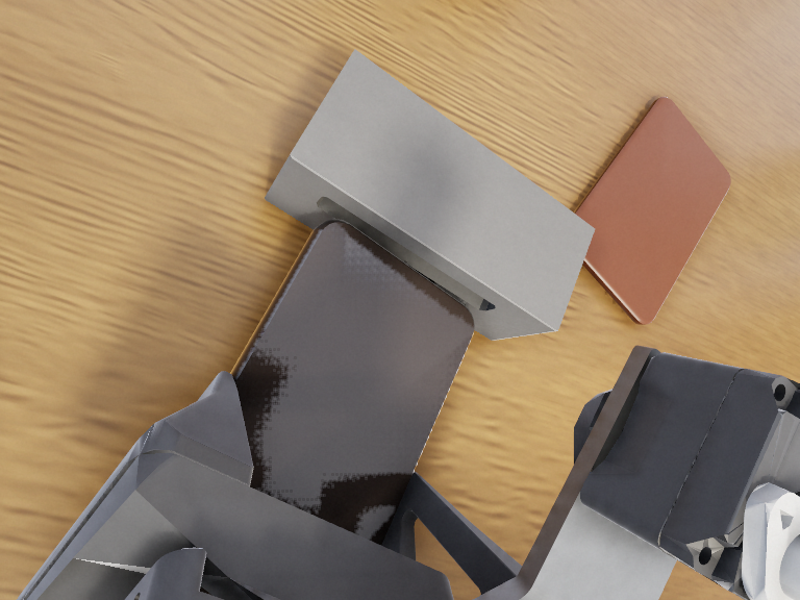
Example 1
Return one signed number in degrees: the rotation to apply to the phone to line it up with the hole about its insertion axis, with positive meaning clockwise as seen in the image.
-6

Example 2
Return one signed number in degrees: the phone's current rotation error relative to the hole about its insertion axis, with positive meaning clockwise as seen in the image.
6

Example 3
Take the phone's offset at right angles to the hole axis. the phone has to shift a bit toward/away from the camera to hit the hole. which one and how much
toward, 5 mm

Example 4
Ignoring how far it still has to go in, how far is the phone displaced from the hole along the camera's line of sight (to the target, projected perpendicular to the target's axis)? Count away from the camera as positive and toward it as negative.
+5 mm
